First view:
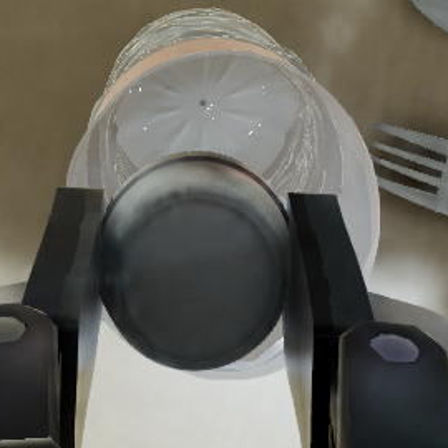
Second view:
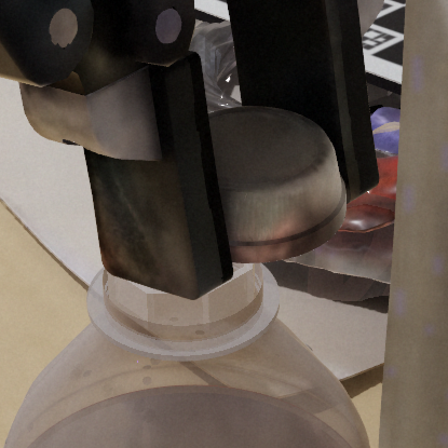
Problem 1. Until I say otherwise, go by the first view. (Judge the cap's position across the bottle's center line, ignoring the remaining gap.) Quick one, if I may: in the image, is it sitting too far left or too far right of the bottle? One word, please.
left
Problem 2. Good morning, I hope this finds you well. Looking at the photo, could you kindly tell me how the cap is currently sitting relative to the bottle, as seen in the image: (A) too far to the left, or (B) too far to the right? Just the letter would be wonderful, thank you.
A
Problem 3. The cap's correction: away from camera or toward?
Away from the camera.
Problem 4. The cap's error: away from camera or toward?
Toward the camera.
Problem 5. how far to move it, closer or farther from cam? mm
farther, 10.0 mm
